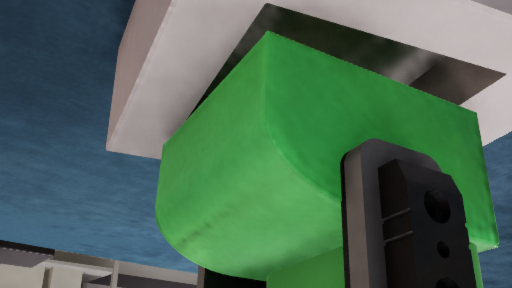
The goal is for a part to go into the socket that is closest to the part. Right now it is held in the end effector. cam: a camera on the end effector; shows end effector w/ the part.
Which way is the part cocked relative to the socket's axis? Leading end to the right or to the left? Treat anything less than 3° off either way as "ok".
ok

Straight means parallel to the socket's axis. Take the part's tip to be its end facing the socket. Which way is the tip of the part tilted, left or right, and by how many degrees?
Right, 2.1 degrees

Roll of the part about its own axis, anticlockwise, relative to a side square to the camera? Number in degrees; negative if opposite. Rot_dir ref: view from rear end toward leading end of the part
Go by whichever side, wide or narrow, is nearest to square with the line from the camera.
-34.5

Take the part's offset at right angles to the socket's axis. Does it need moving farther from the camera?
No.

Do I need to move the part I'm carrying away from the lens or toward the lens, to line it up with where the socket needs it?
I need to move it toward the lens.

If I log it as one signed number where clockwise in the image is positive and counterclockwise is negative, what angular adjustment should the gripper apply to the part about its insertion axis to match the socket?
-5.3°

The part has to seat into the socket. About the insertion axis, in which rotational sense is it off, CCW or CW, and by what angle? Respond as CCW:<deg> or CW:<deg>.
CW:5.3

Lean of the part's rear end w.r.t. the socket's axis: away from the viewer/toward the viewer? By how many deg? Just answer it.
toward, 1.6°
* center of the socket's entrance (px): (324, 108)
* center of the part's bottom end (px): (308, 129)
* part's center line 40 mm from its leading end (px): (309, 272)
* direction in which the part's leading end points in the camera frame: [0.03, -0.89, 0.46]
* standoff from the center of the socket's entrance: 3.3 mm
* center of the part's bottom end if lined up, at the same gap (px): (324, 119)
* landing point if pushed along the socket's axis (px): (307, 118)
